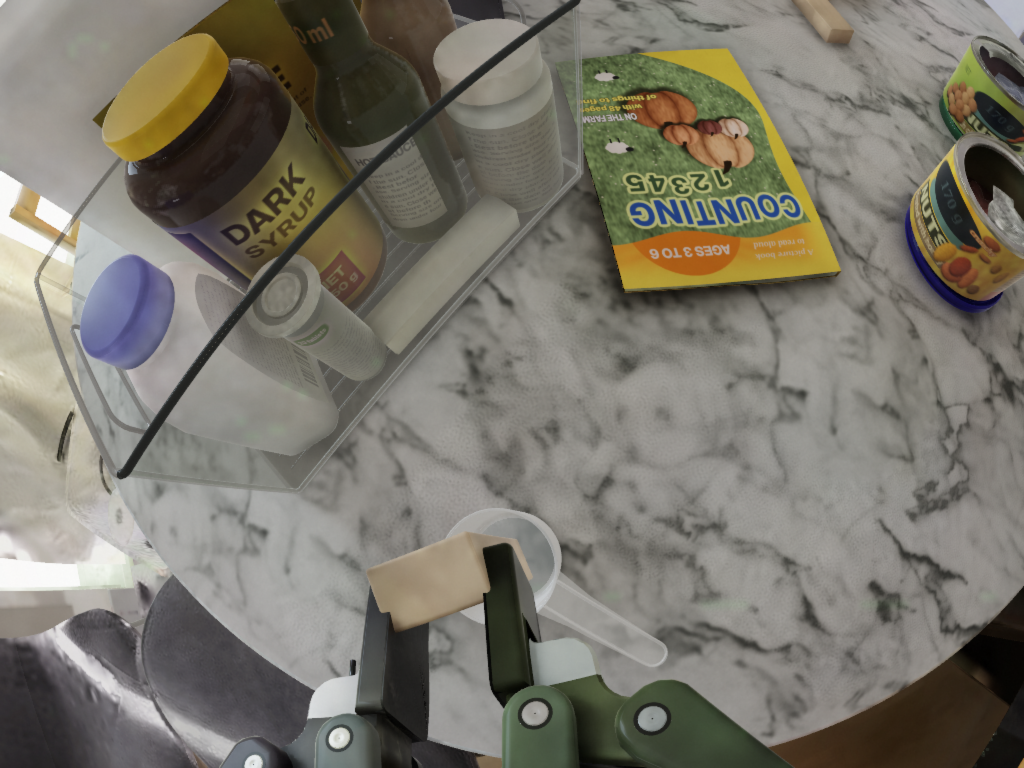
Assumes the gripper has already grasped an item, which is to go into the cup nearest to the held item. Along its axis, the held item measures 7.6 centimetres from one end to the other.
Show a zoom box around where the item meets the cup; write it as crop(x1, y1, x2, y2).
crop(380, 460, 580, 660)
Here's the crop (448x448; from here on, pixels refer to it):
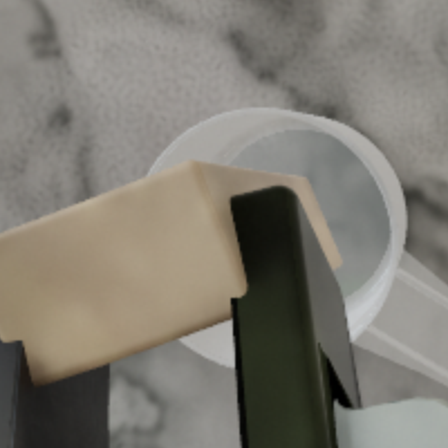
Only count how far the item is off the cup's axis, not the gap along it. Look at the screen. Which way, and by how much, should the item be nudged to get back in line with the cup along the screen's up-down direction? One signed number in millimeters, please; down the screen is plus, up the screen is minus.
+1 mm
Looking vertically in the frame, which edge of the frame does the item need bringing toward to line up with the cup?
The bottom edge
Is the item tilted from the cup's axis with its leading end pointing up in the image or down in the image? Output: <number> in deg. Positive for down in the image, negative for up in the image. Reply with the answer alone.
4
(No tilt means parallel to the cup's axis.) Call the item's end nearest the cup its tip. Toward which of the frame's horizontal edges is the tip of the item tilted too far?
Toward the bottom edge
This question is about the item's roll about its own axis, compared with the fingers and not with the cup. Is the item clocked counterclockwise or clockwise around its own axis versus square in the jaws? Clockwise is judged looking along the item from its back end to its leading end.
Counterclockwise
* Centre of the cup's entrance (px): (261, 241)
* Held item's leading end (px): (252, 249)
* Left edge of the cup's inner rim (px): (136, 237)
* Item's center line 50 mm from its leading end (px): (172, 265)
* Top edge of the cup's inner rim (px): (262, 113)
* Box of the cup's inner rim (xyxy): [137, 115, 391, 365]
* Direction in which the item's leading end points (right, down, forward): [0.15, 0.32, 0.94]
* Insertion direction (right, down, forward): [0.15, 0.25, 0.96]
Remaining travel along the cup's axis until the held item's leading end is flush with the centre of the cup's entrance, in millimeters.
Hard to tell from nearly end-on: roughly 8 to 30 mm. A look from the side would help.
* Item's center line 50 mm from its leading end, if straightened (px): (173, 294)
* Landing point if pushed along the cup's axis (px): (271, 238)
